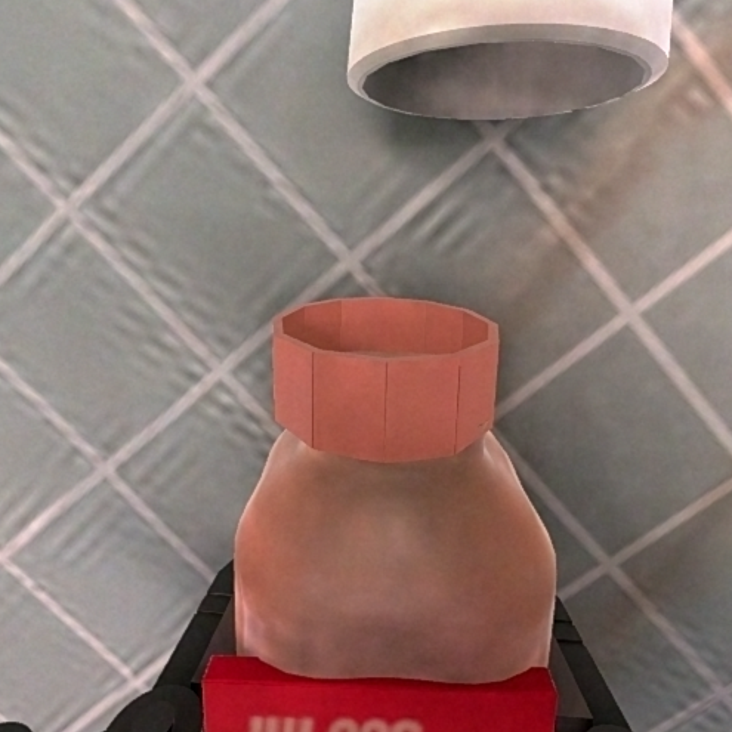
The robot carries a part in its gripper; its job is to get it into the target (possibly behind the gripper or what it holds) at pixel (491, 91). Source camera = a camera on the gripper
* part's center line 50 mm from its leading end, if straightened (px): x=373, y=585
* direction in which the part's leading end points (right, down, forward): [0.03, -0.99, -0.15]
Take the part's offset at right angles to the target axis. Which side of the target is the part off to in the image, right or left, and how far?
Left, 14.1 mm
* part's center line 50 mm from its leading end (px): x=375, y=588
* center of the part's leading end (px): x=384, y=319
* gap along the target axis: 35.3 mm
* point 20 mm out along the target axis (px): x=480, y=228
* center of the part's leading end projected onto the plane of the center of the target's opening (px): x=394, y=89
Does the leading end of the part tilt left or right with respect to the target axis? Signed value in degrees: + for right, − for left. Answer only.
0
